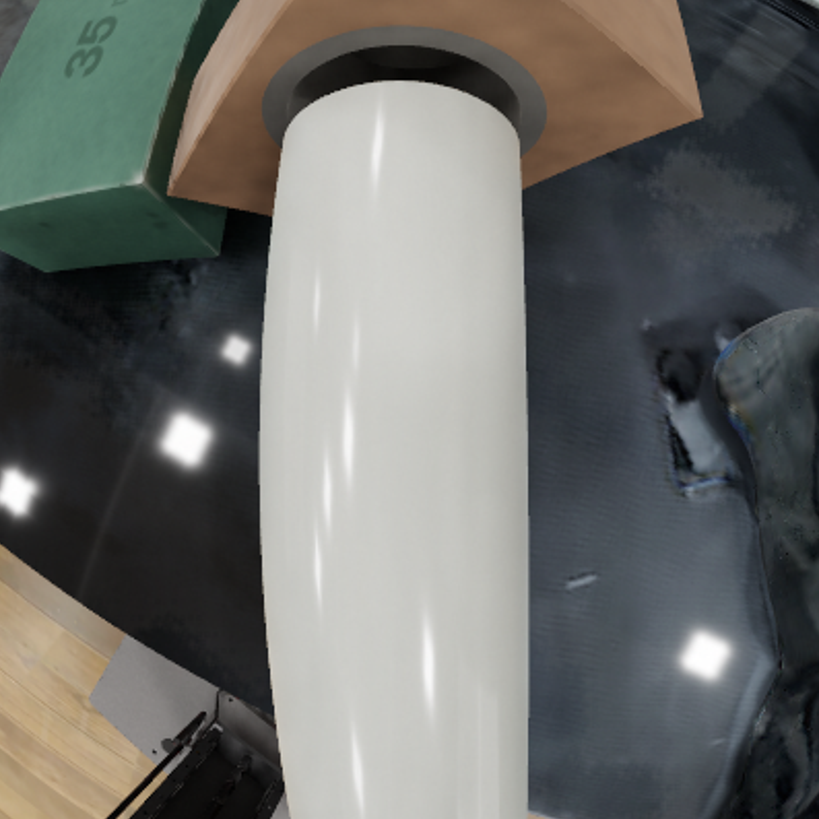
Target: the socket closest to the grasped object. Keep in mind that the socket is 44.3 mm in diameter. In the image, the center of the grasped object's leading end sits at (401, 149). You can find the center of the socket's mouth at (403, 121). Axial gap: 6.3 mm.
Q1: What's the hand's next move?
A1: It's lined up and straight, so guide it straight in.
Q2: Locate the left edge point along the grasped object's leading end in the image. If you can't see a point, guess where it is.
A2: (285, 150)
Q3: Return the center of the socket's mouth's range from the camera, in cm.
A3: 11.3 cm
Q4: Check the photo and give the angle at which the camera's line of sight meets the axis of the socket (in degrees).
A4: 55
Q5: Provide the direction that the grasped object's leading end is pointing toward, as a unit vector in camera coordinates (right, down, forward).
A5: [-0.01, -1.00, 0.03]
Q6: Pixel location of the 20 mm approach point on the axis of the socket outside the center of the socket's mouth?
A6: (397, 212)
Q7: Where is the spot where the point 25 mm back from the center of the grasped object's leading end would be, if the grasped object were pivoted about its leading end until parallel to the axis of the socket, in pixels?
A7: (394, 271)
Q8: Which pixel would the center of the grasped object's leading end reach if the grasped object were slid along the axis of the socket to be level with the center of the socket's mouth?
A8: (403, 122)
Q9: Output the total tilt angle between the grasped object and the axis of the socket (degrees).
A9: 0
